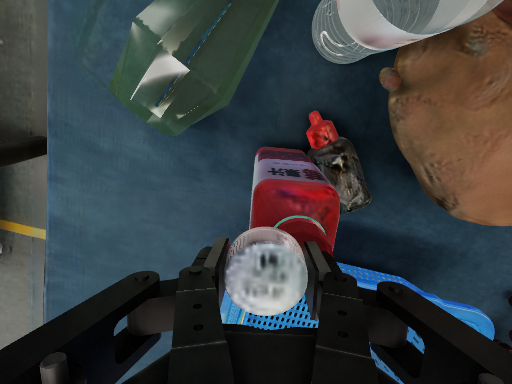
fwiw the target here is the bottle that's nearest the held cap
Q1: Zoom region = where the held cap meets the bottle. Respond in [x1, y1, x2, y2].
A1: [120, 130, 360, 370]
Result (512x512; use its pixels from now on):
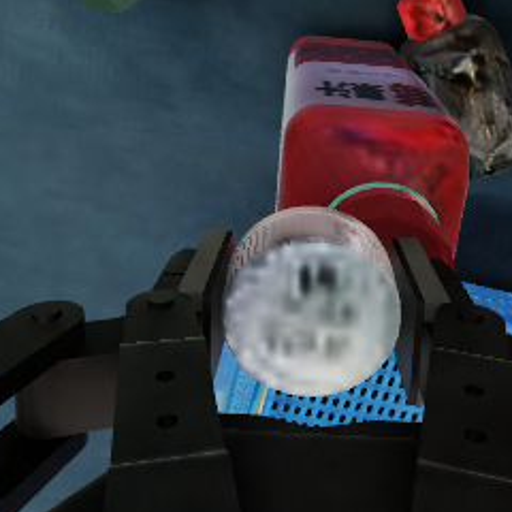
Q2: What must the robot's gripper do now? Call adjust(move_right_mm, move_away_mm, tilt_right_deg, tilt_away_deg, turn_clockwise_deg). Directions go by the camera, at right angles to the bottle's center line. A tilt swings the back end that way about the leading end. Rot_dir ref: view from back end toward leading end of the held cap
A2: adjust(19.3, 5.0, 0, 4, 0)
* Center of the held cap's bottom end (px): (309, 283)
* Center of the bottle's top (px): (388, 277)
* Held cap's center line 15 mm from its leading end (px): (310, 317)
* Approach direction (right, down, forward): [0.01, -0.32, 0.95]
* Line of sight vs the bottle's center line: 33 degrees
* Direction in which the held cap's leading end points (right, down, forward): [0.02, -0.26, 0.97]
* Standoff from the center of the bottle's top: 5.8 mm
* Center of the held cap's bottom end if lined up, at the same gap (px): (391, 290)
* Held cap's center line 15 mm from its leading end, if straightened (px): (311, 321)
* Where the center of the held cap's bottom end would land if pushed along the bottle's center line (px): (309, 270)
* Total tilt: 4 degrees
